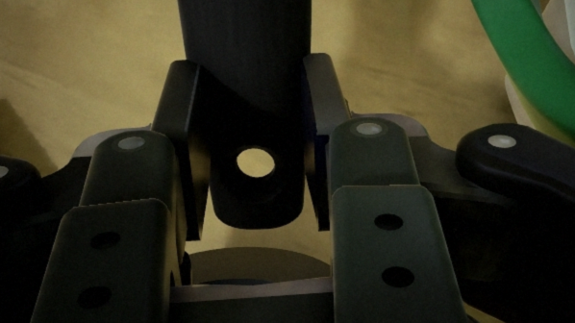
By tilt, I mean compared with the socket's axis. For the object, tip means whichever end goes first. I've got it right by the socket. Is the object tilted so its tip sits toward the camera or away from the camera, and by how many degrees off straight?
Tip away from the camera, 5°
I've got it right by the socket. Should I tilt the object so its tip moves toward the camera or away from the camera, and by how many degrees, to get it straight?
Tip toward the camera, 5°
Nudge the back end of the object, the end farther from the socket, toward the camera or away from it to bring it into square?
Away from it
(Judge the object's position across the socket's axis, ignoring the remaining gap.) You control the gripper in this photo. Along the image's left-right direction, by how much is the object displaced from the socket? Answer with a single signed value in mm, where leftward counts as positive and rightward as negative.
-8.0 mm
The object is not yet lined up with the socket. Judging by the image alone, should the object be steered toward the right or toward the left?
Toward the left
